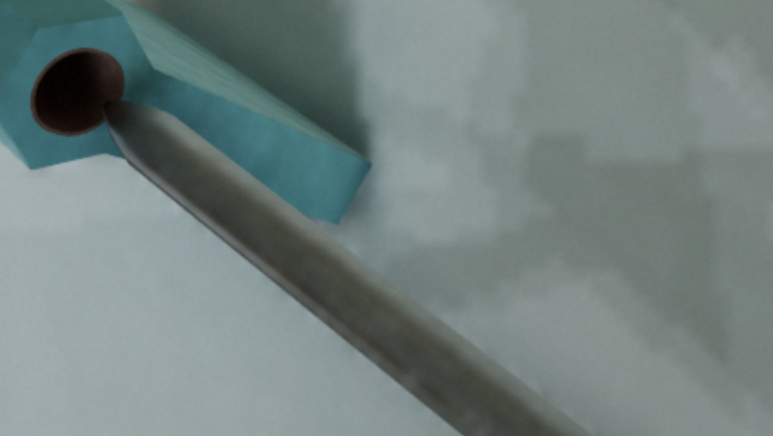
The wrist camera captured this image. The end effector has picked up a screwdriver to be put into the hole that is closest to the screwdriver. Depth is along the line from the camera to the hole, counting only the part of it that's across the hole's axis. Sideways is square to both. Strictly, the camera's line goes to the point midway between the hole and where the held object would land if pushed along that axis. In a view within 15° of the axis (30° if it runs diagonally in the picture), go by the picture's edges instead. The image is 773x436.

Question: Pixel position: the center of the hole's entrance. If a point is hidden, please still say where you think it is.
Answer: (78, 92)
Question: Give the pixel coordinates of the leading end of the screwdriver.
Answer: (108, 106)
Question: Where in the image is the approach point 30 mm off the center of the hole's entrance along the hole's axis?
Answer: (257, 235)
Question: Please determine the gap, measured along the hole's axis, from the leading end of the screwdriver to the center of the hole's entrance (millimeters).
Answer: 0 mm
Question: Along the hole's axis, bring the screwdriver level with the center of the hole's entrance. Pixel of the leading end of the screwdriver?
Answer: (106, 104)
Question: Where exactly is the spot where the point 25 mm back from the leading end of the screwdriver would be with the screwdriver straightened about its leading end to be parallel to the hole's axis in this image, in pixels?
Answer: (254, 221)
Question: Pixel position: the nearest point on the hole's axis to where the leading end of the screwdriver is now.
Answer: (81, 94)
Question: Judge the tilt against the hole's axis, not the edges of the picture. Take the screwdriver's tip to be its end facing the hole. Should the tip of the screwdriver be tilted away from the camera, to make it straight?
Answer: Yes
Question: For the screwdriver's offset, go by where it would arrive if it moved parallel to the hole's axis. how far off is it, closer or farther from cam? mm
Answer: farther, 3 mm
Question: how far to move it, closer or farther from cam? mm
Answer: closer, 3 mm
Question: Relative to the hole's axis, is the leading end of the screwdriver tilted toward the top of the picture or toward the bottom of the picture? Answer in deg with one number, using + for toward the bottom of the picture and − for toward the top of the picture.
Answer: 0
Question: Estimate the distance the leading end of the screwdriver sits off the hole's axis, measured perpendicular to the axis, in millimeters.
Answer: 4 mm
